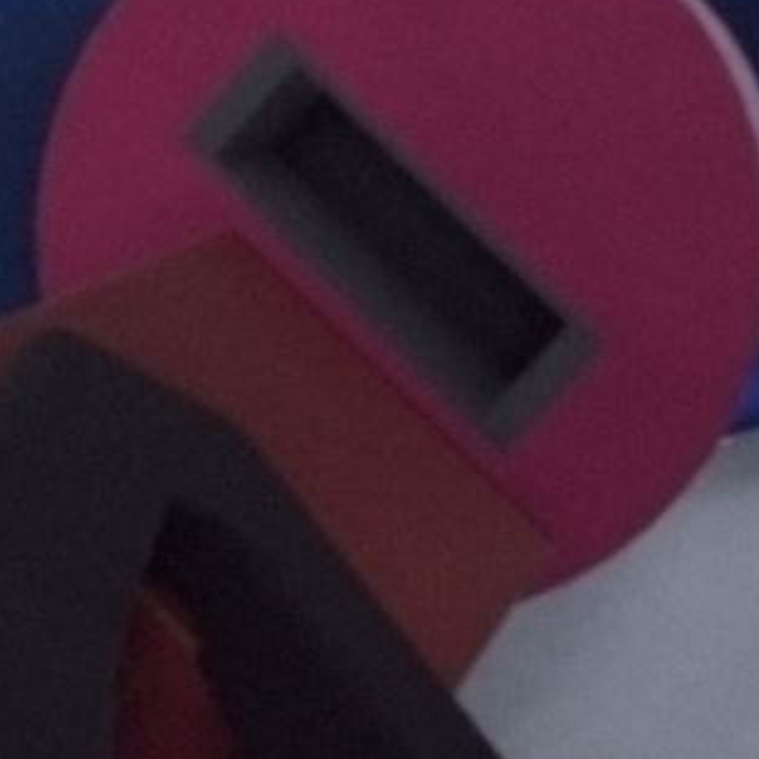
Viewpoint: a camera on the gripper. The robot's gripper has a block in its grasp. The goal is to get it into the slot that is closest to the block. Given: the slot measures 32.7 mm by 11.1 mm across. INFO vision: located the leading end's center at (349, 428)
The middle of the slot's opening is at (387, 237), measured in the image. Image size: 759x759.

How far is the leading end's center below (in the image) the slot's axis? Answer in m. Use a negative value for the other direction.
+0.011

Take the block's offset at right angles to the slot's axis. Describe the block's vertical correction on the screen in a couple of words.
Move it up

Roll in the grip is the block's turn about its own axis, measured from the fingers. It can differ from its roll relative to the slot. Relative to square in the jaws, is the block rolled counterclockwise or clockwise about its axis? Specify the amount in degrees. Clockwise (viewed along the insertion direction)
counterclockwise, 1.1°

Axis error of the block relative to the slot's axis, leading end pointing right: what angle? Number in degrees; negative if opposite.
+3.7

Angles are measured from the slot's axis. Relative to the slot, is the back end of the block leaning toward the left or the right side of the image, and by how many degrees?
Toward the left side, 3.7 degrees

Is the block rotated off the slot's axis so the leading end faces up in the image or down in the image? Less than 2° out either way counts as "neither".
up

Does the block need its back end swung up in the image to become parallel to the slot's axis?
yes

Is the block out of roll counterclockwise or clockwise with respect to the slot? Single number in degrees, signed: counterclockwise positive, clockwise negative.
+0.4

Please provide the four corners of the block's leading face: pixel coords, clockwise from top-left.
(235, 224), (560, 538), (466, 638), (150, 324)

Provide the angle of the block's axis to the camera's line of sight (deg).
23.4°

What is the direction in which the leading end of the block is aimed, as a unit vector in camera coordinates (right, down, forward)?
[0.28, -0.04, 0.96]

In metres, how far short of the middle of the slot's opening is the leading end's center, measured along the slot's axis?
Hard to tell when looking along the axis: about 0.017 to 0.035 m. A look from the side would settle it.

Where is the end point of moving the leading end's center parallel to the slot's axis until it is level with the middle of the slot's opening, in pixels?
(430, 370)

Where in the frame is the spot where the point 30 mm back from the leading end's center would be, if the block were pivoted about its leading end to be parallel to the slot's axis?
(214, 524)

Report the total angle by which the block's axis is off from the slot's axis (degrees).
5.8°
